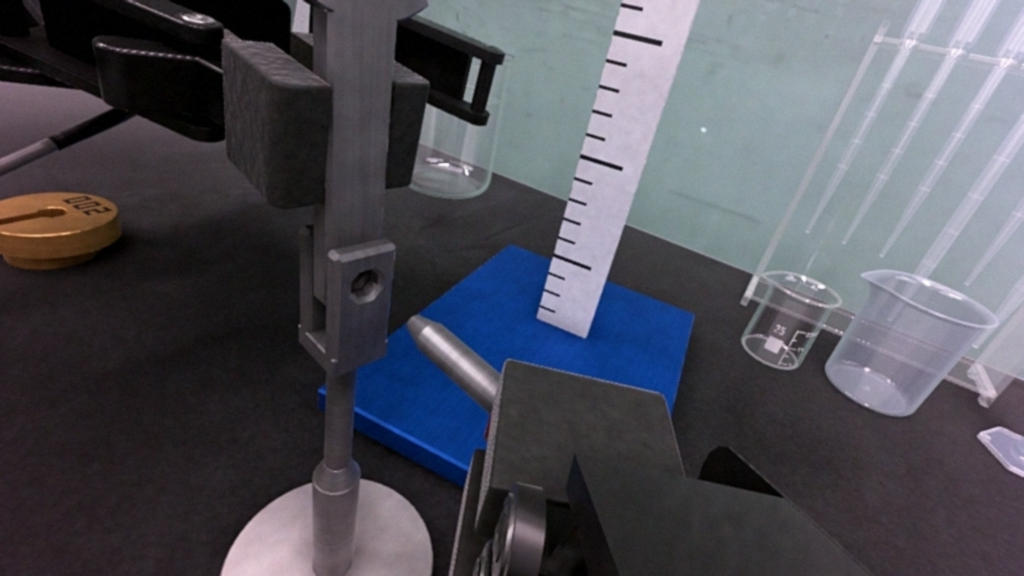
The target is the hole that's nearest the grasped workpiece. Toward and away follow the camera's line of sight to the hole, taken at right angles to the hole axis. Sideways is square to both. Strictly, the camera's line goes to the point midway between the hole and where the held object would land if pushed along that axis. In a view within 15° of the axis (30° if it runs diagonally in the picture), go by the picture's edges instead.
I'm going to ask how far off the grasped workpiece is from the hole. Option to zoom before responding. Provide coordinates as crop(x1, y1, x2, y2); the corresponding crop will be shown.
crop(280, 200, 520, 440)
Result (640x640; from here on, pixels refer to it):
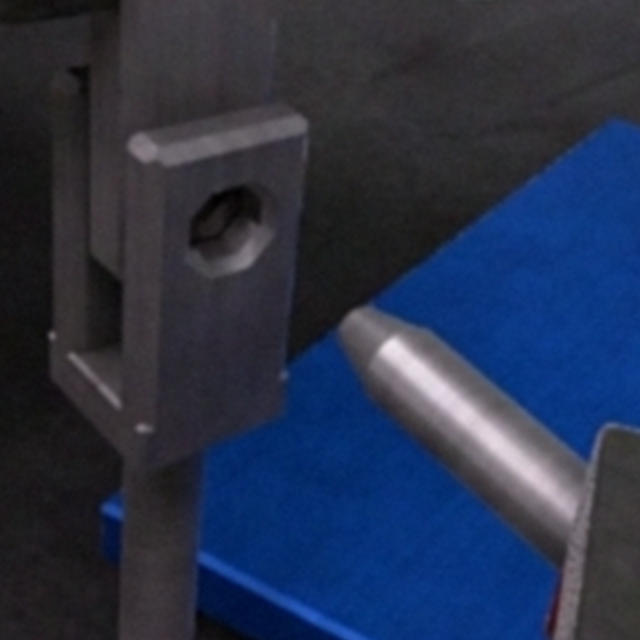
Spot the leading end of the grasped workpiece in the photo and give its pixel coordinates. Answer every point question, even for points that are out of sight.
[353, 323]
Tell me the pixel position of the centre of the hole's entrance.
[232, 228]
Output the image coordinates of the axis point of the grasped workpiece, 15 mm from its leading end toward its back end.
[528, 477]
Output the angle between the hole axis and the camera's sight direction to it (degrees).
47 degrees
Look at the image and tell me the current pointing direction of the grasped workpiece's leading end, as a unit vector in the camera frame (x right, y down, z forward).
[-0.71, -0.50, 0.50]
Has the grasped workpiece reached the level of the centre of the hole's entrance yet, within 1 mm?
No
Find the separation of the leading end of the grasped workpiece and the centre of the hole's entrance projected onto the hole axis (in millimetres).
15.2 mm
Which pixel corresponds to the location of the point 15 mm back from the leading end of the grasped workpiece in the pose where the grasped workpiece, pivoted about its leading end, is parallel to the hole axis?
[528, 475]
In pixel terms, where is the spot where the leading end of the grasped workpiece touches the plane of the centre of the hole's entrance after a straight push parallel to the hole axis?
[208, 198]
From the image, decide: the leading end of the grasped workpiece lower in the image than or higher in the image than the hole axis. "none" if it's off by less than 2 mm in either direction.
none
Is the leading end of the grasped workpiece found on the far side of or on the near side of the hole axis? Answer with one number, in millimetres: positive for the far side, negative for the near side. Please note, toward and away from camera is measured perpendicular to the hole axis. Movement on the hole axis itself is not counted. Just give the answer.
-3.4
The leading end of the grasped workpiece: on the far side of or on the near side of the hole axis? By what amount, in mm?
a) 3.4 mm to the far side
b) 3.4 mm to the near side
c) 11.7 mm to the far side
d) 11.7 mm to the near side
b
